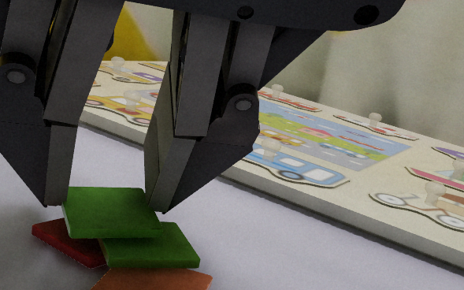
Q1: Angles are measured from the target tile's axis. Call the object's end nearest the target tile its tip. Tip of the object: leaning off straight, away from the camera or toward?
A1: Away
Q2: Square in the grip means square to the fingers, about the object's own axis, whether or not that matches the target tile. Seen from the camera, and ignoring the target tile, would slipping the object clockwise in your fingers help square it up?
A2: Yes
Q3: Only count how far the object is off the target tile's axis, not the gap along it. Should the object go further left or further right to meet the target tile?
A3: right
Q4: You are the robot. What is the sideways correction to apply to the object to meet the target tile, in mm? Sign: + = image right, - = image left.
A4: +11.5 mm
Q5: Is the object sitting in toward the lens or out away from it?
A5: out
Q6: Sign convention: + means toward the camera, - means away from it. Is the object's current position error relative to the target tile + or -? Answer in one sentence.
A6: The error is -.
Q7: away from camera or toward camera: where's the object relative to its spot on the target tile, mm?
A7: away from camera, 6.3 mm
